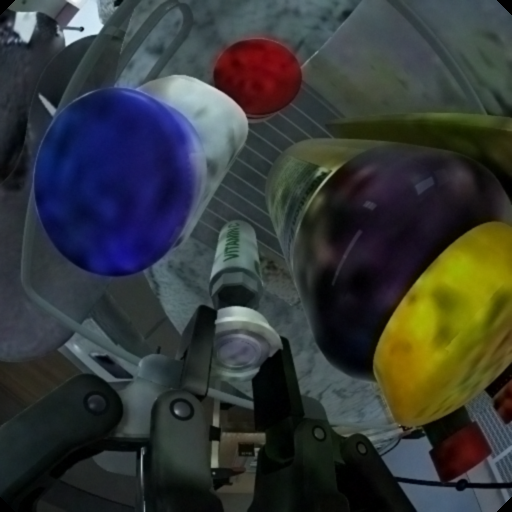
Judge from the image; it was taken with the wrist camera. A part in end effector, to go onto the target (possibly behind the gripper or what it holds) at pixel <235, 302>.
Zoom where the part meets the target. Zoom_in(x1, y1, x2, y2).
zoom_in(160, 250, 280, 370)
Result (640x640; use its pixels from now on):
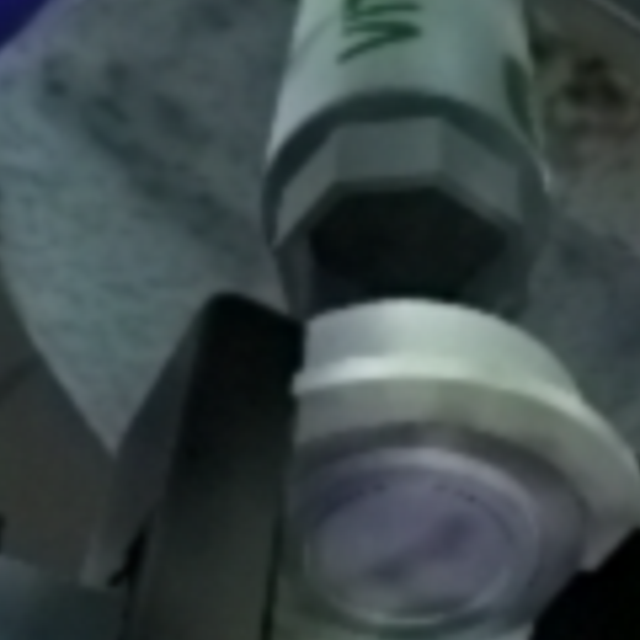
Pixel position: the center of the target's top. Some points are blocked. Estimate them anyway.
(403,279)
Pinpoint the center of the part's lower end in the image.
(404,443)
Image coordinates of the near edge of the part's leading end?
(406,295)
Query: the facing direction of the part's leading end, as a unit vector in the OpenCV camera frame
[-0.09, -0.39, 0.91]
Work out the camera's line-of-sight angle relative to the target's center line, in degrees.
38 deg
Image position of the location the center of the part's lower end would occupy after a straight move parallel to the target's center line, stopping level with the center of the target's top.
(406,292)
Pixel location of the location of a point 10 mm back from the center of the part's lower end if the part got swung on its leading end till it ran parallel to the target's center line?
(404,539)
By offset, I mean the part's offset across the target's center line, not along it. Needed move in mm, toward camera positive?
2 mm
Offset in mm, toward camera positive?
-2 mm
